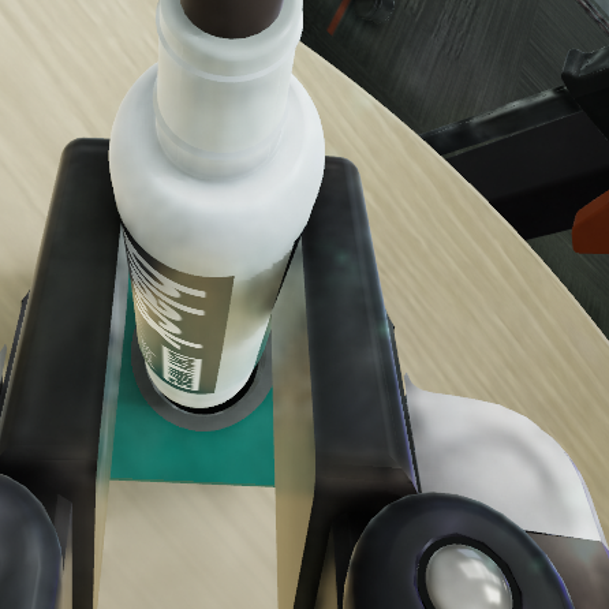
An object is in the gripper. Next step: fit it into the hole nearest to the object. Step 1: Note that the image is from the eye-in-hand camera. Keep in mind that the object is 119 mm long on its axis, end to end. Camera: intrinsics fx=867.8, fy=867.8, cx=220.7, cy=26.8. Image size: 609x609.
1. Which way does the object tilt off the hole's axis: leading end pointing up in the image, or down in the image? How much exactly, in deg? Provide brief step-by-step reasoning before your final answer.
Leading end at [200, 348]
50 mm back along its center line: [208, 270]
If it were straight, that would be at [200, 324]
The difference has a component of 54.0 px up in the image
At about 9.07 px/mm, that's 54.0 / 9.07 = 6.0 mm
Its rear end leans asin(6.0 / 50) = 7° that way, so its leading end points down in the image
=> 7 deg down
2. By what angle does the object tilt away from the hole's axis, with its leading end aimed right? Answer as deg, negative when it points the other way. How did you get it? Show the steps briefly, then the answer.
Leading end at [200, 348]
50 mm back along its center line: [208, 270]
If it were straight, that would be at [200, 324]
The difference has a component of 7.3 px right
At about 8.71 px/mm, that's 7.3 / 8.71 = 0.8 mm
Its rear end leans asin(0.8 / 50) = 1° that way, so its leading end points left
=> -1
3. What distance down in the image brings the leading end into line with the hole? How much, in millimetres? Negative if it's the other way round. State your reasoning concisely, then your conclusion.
Leading end at [200, 348], hole at [205, 349]
Gap along the axis ≈ 1.6 mm
Pushed straight in, it lands at [200, 348]
Its miss has a component of 1.1 px up in the image
Scale that way ≈ 6.35 px/mm
Offset = 1.1 / 6.35 = 0.2 mm
=> 0.2
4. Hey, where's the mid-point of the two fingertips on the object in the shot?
[210, 218]
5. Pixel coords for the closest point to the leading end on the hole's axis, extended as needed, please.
[205, 349]
